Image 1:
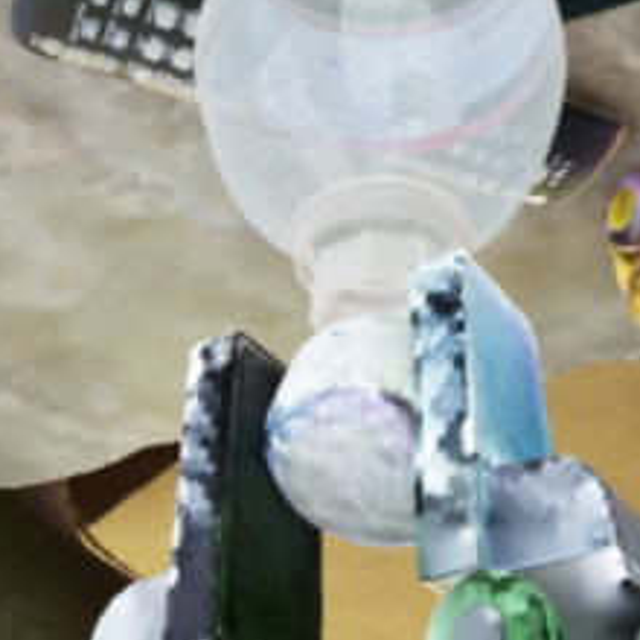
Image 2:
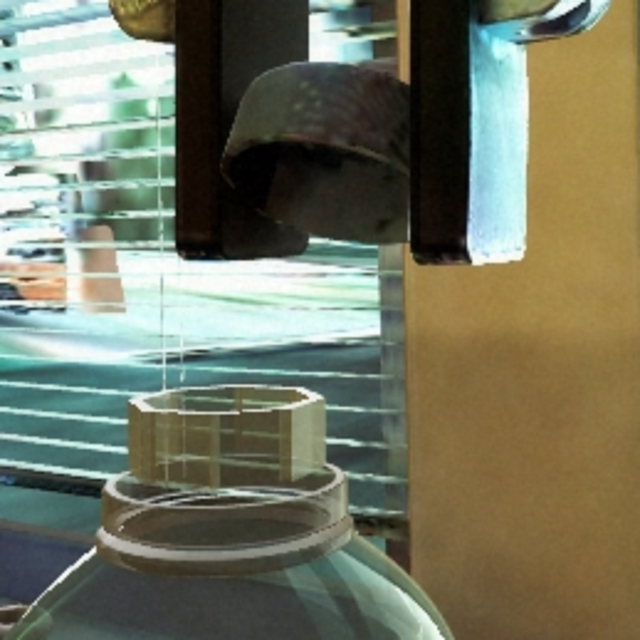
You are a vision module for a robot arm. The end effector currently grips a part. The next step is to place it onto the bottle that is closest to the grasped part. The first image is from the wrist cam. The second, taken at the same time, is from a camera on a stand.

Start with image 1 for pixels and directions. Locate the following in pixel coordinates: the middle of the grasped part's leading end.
(389, 408)
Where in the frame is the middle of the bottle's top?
(383, 316)
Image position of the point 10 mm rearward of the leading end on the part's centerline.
(371, 460)
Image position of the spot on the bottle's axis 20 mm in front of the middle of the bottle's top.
(383, 442)
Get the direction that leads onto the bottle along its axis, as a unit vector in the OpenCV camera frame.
[-0.05, -0.73, 0.68]
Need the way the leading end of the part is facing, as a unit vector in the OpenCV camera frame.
[0.16, -0.37, 0.91]
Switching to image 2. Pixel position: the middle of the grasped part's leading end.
(332, 195)
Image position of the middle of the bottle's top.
(227, 398)
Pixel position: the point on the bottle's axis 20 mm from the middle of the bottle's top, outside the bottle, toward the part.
(226, 217)
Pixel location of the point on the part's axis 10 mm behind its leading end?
(350, 123)
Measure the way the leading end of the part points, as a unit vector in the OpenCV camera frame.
[-0.17, 0.89, -0.42]
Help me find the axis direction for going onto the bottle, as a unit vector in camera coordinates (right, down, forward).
[0.00, 1.00, 0.00]
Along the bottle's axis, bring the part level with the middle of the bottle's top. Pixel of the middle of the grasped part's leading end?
(333, 387)
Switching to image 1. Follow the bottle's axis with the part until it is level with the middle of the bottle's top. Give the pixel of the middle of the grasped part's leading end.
(388, 261)
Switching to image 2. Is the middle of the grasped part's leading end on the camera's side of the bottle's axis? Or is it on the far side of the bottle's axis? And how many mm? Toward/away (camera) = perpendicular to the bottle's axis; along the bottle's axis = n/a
Far side, 6.0 mm
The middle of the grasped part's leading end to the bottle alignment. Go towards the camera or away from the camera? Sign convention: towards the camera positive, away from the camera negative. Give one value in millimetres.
+6.0
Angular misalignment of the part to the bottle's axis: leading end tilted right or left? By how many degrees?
Left, 14 degrees
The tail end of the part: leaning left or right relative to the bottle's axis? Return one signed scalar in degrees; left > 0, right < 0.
-14
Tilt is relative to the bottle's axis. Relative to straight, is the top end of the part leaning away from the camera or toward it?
It leans 24 degrees away from the camera.
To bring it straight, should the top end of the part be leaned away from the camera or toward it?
Lean it 24 degrees toward the camera.
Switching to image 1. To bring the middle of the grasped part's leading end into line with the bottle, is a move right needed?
No
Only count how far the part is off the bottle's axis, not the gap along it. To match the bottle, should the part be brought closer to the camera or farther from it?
Farther
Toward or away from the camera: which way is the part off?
Toward the camera
